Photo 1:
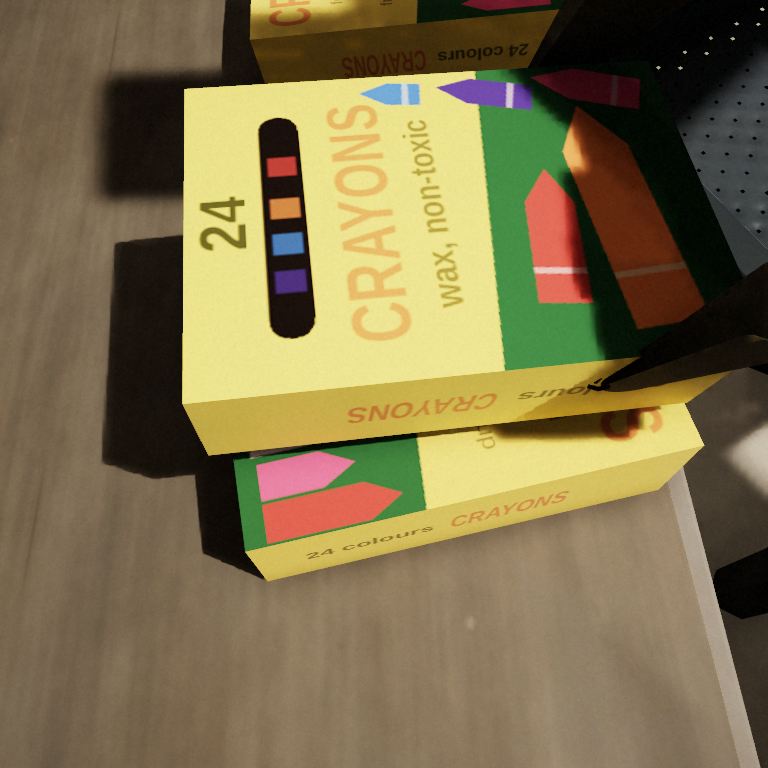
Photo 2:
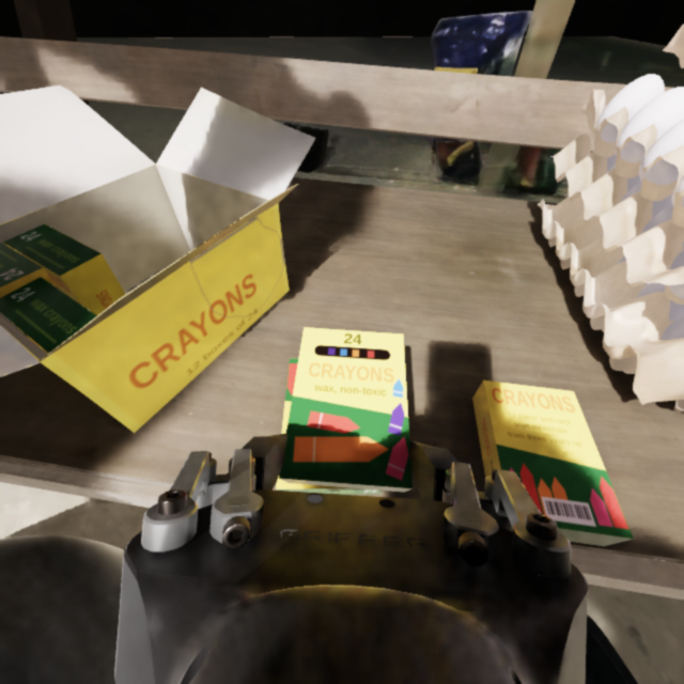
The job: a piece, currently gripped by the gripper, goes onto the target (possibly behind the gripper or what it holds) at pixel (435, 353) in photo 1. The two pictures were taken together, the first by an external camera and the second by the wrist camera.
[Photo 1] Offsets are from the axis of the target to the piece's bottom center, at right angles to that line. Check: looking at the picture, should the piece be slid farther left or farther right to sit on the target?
Farther right

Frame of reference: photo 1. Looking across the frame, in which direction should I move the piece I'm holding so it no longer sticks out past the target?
To the right.

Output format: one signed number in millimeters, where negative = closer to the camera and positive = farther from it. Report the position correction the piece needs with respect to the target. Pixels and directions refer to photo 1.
-11.7

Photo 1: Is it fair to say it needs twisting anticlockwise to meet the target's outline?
Yes

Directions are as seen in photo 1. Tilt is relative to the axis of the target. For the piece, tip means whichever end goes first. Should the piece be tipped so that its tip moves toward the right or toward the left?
Its tip should move toward the right.

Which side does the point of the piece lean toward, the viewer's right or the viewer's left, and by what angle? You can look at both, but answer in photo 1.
The viewer's left, 5.3°

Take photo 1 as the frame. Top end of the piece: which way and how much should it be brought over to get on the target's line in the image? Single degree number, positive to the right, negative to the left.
-5.3°
